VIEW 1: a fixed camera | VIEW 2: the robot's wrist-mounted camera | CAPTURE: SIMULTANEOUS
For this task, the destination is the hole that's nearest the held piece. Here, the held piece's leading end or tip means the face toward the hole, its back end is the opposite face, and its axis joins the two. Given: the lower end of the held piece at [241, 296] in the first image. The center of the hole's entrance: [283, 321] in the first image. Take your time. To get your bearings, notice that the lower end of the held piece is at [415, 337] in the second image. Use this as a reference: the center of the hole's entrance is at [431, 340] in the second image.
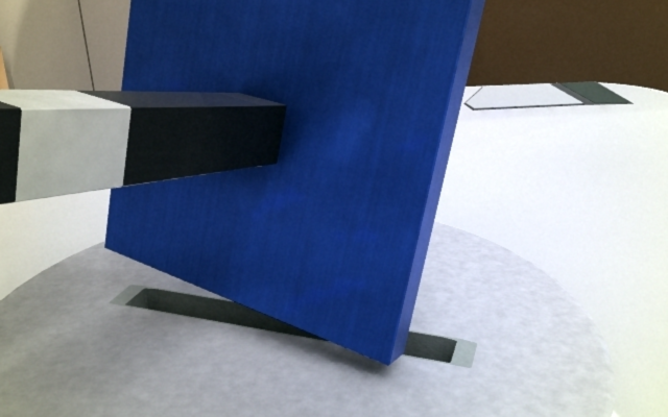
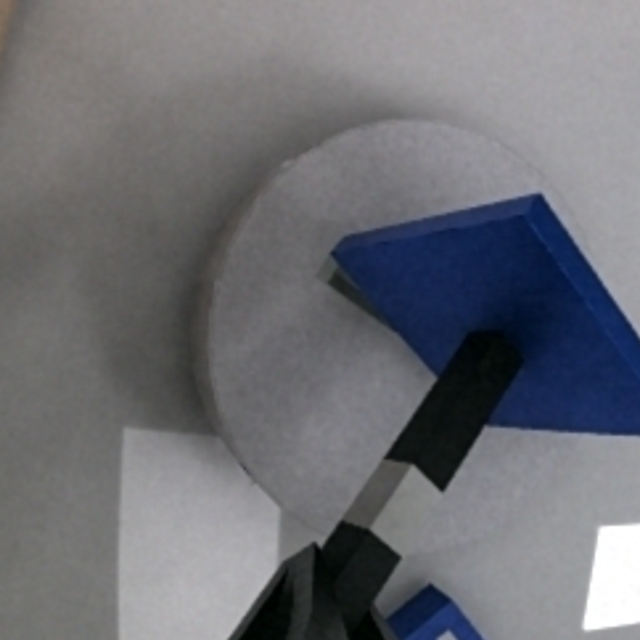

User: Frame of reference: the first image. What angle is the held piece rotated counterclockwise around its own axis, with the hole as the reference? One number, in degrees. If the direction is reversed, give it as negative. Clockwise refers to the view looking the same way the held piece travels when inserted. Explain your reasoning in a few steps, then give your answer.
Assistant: Across its leading end, its midline runs from [115, 245] to [396, 360]
Matched to the hole, that would run from [94, 251] to [407, 347]
So it's rolled about 11° clockwise
Answer: -11
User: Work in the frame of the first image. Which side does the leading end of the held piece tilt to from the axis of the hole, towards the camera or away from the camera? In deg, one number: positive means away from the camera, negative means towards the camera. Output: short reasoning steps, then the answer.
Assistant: If it were straight, the held piece would be seen about 60° from end-on
It's seen about 67° from end-on
Its back end leans 67 - 60 = 7° away from the camera, so its leading end points towards the camera
Answer: -7
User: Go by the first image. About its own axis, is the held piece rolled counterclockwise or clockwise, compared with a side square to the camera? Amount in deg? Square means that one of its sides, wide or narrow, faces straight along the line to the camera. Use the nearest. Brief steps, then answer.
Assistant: Across its leading end, its midline runs from [115, 245] to [396, 360]
Square to the camera, that would run from [64, 271] to [408, 320]
So it's rolled about 33° clockwise
Answer: clockwise, 33 degrees
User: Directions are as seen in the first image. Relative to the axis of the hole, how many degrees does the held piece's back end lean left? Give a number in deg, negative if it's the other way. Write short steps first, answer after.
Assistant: Leading end at [241, 296]
50 mm back along its center line: [277, 69]
If it were straight, that would be at [224, 69]
The difference has a component of 53.4 px right
At about 5.11 px/mm, that's 53.4 / 5.11 = 10.5 mm
Its back end leans asin(10.5 / 50) = 12° that way, so its leading end points left
Answer: -12
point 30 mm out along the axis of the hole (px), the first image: [277, 197]
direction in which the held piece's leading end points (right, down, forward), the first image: [-0.18, 0.95, 0.25]
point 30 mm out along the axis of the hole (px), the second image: [479, 348]
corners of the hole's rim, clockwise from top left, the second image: [343, 258], [524, 388], [511, 411], [327, 283]
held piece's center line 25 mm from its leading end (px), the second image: [471, 335]
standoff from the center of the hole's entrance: 6.9 mm
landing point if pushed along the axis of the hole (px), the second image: [406, 335]
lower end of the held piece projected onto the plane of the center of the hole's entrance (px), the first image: [242, 323]
